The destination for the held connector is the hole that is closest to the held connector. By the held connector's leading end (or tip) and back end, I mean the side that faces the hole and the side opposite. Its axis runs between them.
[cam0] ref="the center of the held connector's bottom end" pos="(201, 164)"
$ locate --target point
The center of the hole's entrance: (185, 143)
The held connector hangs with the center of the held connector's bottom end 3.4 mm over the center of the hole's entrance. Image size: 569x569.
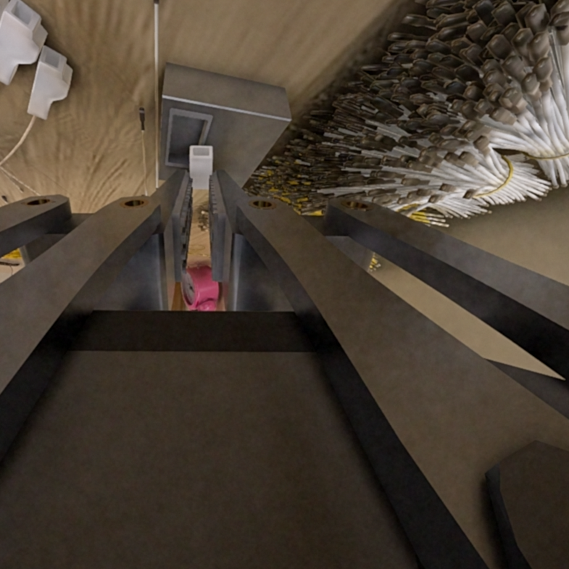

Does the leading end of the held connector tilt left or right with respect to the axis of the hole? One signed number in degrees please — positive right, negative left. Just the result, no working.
0.2
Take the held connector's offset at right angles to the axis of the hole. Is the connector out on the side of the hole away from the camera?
Yes
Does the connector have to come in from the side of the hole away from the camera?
Yes
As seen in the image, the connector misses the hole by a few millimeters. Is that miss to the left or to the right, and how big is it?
To the right, 7.6 mm
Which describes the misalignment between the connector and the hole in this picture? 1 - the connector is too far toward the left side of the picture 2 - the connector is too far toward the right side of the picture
2
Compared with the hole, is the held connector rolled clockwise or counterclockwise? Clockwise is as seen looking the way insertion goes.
Counterclockwise
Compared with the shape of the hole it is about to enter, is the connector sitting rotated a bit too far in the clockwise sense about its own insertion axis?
No
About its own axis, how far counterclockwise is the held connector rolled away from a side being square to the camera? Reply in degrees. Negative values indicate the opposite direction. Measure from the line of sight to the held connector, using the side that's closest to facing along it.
0.1
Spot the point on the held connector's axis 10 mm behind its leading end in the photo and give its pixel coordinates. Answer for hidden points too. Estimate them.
(200, 181)
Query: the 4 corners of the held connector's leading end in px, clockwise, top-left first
(190, 145), (212, 145), (210, 179), (191, 178)
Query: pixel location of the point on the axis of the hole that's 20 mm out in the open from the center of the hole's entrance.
(183, 181)
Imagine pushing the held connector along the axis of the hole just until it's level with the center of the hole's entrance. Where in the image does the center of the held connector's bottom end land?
(201, 158)
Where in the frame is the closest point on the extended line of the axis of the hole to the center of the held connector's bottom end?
(185, 149)
